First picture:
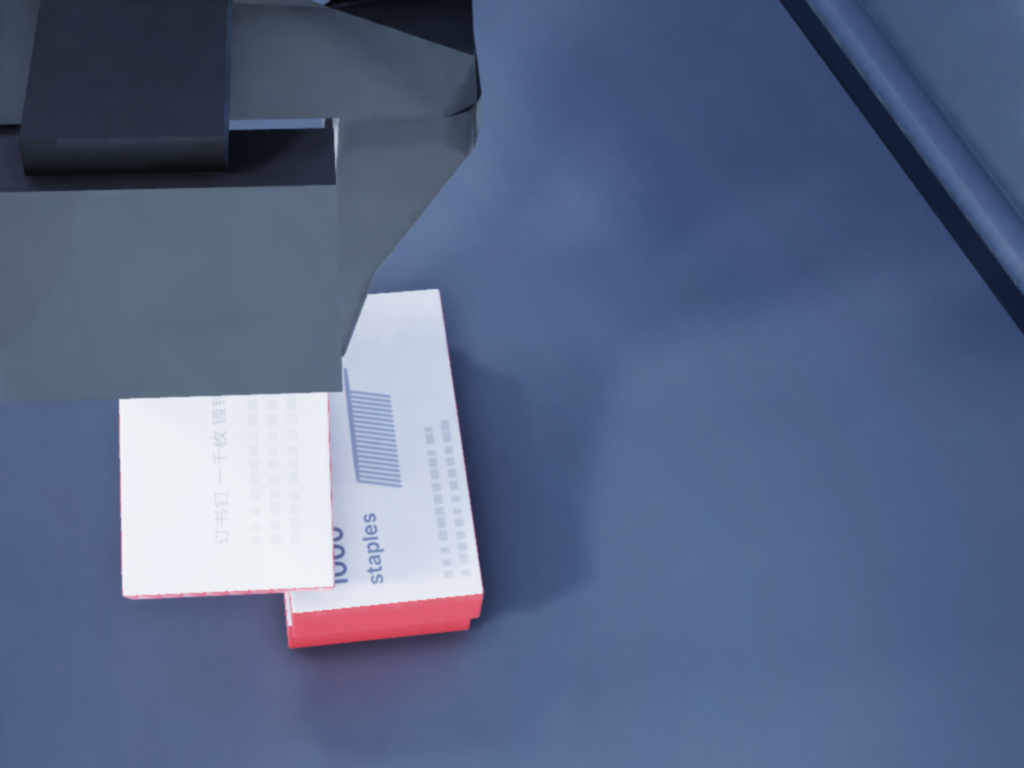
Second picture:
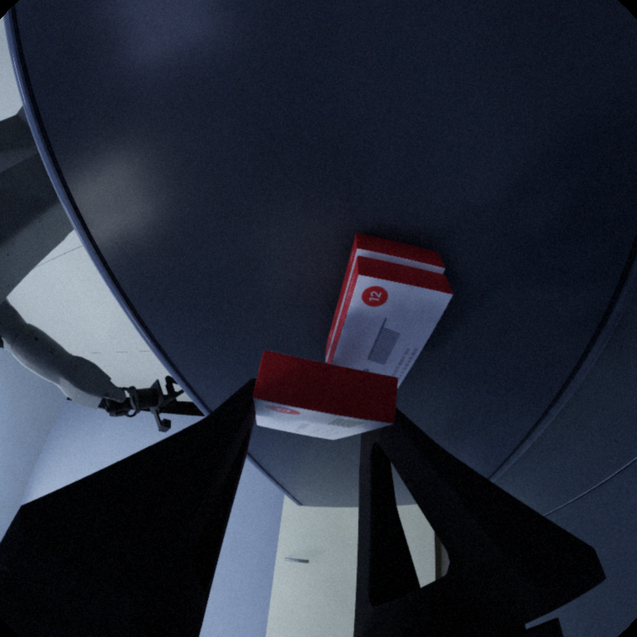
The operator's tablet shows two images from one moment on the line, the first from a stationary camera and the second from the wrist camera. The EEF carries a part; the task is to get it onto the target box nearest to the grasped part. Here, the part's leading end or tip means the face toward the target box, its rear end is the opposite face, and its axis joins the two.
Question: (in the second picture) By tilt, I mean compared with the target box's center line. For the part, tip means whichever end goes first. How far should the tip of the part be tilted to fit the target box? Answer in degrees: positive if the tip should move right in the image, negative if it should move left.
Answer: -6°
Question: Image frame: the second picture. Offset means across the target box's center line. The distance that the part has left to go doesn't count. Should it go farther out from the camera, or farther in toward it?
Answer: Farther out from the camera, 3.8 mm.
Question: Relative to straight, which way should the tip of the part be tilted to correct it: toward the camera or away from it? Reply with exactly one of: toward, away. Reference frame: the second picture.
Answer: away
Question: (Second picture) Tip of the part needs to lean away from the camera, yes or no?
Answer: Yes
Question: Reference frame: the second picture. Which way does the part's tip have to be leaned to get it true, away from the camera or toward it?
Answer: Away
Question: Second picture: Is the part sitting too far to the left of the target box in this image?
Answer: Yes
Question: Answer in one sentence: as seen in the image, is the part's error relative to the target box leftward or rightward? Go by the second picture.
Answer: Its error is leftward.
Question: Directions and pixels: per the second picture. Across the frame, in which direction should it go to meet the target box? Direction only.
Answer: right
